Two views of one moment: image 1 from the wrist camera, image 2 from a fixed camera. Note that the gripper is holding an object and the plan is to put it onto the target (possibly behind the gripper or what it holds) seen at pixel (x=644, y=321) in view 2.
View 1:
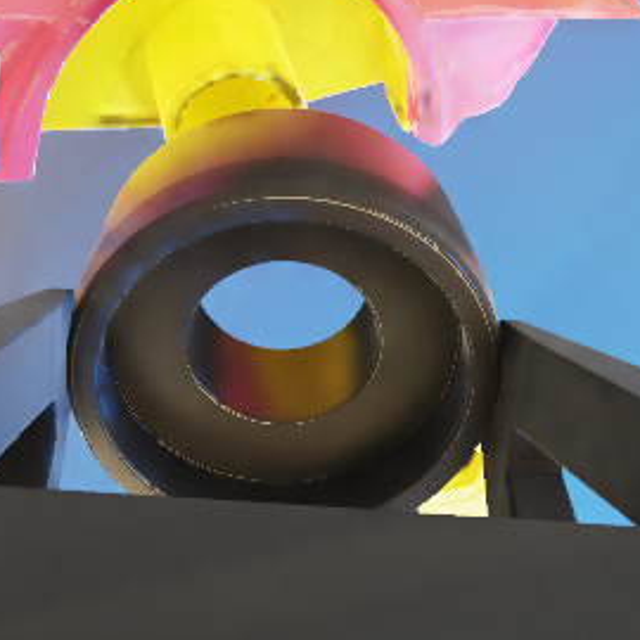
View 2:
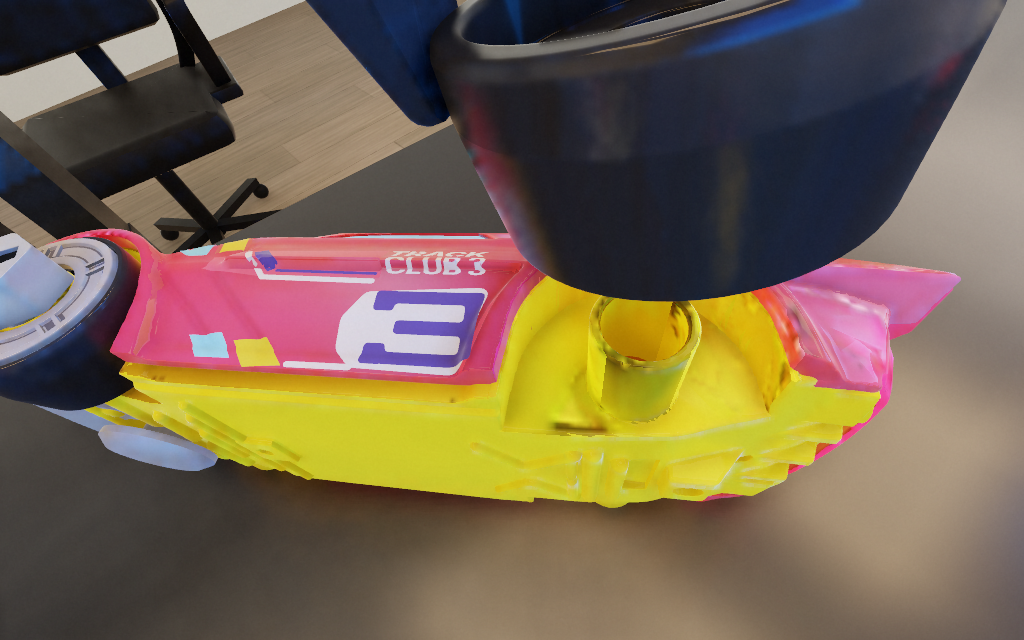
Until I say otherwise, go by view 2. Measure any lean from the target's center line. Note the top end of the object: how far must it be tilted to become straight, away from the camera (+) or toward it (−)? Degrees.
-5°
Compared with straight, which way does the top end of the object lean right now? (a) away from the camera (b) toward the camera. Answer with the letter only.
a
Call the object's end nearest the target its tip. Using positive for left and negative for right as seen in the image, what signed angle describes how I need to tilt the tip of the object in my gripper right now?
12°
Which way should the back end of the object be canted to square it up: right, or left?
It should be canted right.
